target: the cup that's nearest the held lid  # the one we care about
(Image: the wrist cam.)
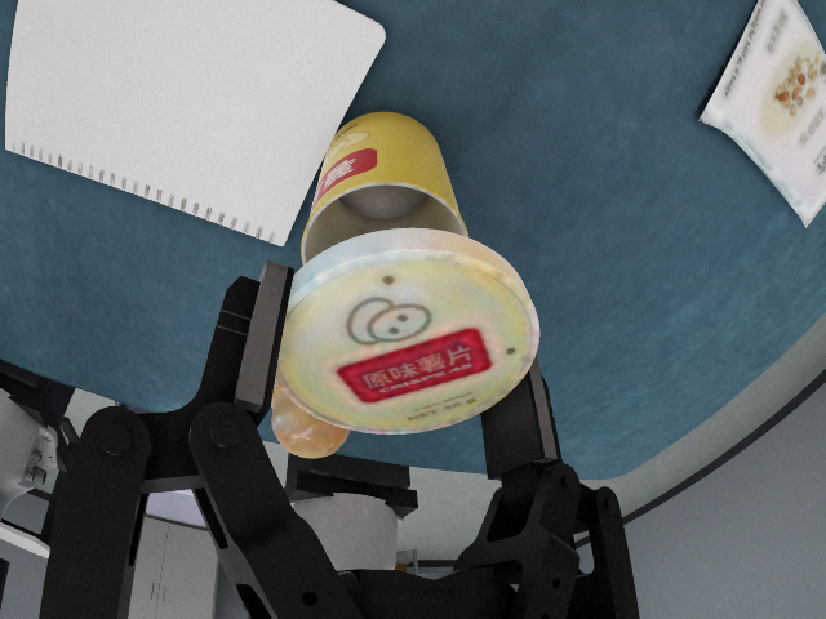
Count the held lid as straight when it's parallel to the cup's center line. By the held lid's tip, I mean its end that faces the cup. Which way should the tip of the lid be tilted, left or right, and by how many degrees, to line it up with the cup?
Right, 2 degrees

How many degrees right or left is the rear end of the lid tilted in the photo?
2° right.

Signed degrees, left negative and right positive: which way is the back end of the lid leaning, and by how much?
+2°

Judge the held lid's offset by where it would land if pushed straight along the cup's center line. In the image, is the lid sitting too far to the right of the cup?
Yes

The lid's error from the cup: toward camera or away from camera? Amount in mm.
Toward camera, 15 mm.
